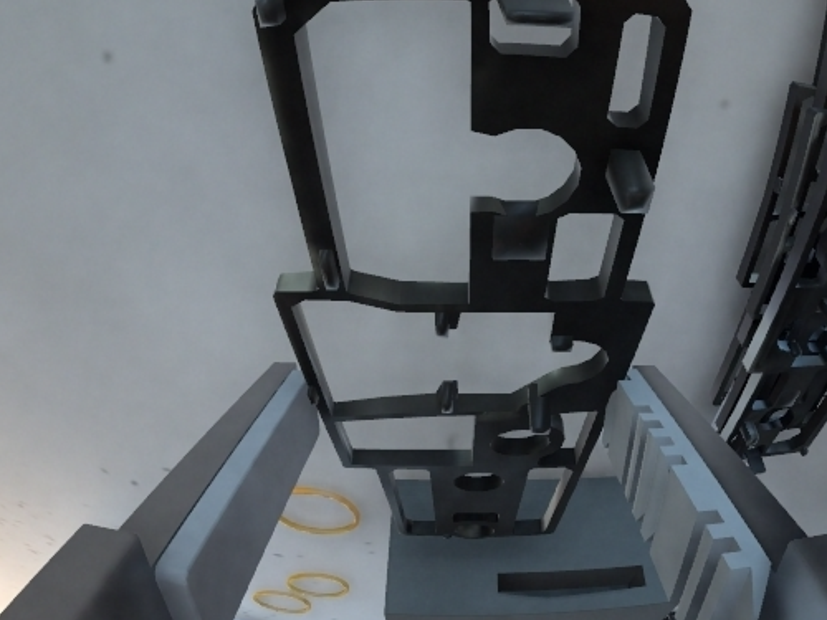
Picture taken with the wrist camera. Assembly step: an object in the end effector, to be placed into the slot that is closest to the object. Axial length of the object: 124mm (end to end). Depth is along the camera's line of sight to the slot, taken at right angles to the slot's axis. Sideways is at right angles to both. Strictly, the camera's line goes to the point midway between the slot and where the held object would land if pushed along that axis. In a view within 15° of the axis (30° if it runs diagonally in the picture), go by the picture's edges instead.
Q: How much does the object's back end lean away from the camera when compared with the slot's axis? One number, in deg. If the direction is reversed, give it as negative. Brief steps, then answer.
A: Leading end at (476,532)
50 mm back along its center line: (483,445)
If it were straight, that would be at (488,407)
The difference has a component of 35.8 px closer to the camera
At about 4.55 px/mm, that's 35.8 / 4.55 = 7.9 mm
Its back end leans asin(7.9 / 50) = 9° that way, so its leading end points farther from the camera
Final answer: -9
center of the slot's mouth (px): (573,583)
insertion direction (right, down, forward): [0.00, 0.74, 0.68]
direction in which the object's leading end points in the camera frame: [0.03, 0.62, 0.78]
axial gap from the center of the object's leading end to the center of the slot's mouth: 17.5 mm
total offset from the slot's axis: 28.7 mm
